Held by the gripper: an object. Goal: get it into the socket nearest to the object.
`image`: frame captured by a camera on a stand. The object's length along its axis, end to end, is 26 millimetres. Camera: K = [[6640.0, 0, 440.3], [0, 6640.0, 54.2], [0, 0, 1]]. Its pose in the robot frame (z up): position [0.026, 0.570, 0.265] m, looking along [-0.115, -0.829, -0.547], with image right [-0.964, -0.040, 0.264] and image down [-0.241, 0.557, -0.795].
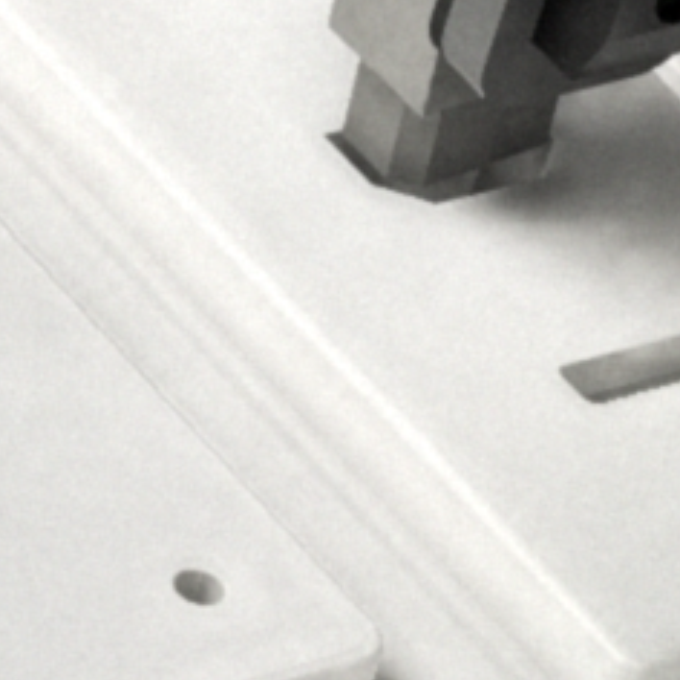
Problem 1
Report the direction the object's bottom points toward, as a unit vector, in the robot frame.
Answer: [-0.07, -0.07, -1.00]
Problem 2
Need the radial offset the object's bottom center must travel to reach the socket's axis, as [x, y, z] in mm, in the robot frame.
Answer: [-0.3, 0.2, 0.0]
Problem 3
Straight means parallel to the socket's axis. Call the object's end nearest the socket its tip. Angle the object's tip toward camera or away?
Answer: toward
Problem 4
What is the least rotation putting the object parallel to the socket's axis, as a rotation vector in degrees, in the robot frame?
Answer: [4, -4, 0]
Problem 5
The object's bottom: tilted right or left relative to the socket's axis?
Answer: Right
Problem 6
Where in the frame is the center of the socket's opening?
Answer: [453, 149]
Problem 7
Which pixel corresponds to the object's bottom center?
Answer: [453, 135]
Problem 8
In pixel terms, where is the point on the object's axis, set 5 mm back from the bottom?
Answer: [466, 86]
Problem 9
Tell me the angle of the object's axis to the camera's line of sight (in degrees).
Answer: 52.0°
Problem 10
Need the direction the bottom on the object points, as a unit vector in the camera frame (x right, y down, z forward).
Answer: [-0.19, 0.77, 0.61]
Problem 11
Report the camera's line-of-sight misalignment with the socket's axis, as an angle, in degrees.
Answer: 56.1°
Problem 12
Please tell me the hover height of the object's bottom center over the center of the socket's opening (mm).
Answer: 1.2 mm
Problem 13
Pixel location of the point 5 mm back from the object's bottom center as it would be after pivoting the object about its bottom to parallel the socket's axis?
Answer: [470, 84]
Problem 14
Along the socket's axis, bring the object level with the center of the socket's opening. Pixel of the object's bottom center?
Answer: [449, 147]
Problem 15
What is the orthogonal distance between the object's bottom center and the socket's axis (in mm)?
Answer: 0.3 mm
